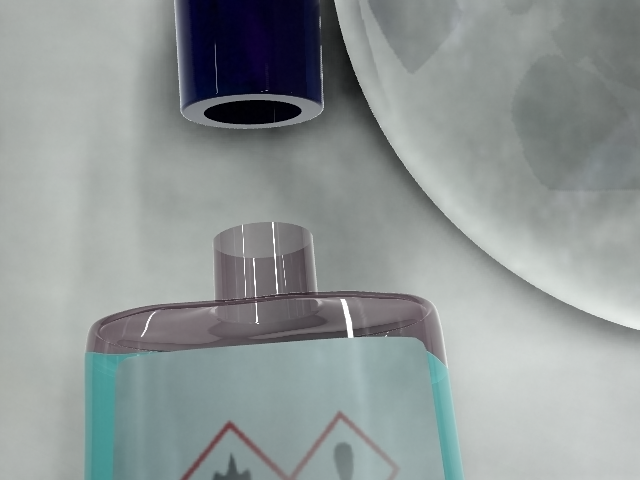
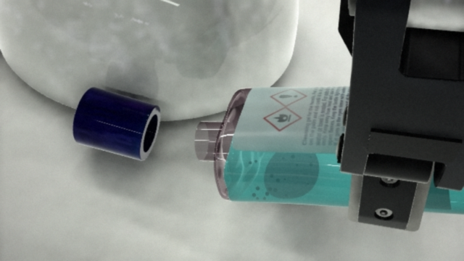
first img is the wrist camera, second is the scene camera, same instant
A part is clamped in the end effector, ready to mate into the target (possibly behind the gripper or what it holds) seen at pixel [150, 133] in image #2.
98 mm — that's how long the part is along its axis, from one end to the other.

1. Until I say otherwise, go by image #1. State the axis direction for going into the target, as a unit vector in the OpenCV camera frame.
[-0.07, -1.00, 0.06]
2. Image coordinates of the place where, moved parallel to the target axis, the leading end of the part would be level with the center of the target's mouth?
[254, 107]
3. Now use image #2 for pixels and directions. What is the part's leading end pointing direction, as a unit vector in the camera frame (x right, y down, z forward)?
[-0.95, -0.02, 0.30]
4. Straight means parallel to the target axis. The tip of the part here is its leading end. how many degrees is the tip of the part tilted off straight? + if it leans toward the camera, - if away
-12°
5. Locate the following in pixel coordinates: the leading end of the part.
[201, 141]
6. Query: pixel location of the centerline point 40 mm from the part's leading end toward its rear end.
[307, 143]
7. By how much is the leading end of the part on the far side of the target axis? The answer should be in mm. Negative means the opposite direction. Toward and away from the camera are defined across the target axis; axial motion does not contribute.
-1.7
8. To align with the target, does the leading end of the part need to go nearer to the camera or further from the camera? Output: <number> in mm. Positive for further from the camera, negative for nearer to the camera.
+1.7
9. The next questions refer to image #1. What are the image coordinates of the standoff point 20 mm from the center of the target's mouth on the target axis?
[261, 239]
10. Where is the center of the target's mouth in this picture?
[253, 112]
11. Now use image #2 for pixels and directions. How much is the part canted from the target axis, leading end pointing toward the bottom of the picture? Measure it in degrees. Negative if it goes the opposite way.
+12
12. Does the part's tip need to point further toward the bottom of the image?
No
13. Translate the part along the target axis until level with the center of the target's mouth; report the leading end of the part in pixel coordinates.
[150, 127]
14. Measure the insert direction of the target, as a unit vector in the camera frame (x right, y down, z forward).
[-0.96, -0.25, 0.10]
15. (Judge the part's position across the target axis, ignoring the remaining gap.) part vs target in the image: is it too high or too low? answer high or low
high
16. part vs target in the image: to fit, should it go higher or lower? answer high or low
low
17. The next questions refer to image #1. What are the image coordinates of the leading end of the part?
[262, 241]
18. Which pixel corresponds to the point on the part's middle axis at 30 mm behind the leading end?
[276, 450]
